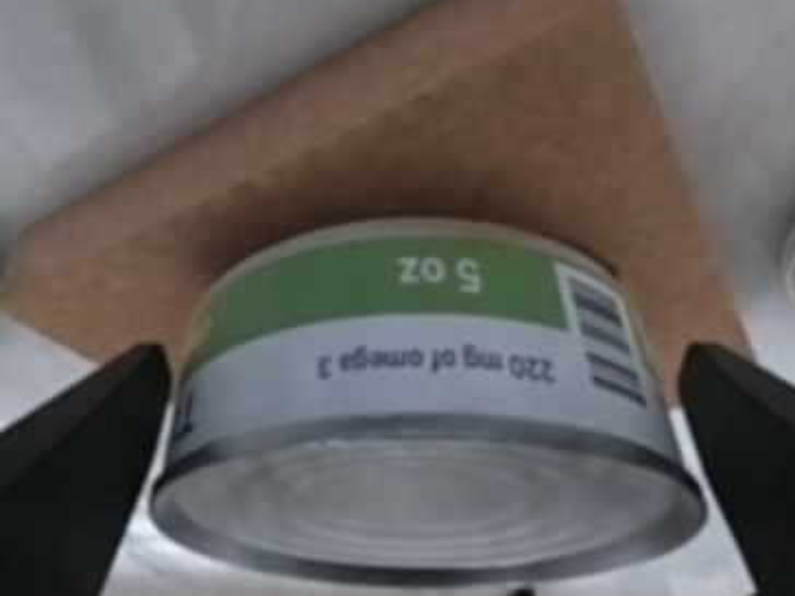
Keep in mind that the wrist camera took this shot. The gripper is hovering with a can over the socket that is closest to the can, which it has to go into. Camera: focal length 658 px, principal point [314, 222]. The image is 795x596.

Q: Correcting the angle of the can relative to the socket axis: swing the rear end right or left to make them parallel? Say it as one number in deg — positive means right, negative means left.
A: 0.8
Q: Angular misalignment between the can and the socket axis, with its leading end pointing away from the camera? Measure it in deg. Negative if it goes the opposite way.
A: -1.5
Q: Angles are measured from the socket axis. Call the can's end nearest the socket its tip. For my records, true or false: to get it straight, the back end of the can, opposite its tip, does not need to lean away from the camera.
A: True
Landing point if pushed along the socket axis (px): [402, 308]
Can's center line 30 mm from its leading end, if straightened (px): [415, 503]
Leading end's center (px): [404, 343]
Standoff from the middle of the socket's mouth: 0.82 cm
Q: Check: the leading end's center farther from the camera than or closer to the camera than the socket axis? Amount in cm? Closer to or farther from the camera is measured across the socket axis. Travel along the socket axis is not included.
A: Closer, 1.54 cm
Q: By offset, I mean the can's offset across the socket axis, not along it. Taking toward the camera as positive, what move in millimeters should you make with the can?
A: -15.4 mm
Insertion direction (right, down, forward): [0.03, -0.76, 0.65]
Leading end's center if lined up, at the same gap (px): [433, 379]
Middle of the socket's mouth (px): [430, 345]
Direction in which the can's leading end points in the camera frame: [0.04, -0.78, 0.63]
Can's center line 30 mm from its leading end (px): [413, 504]
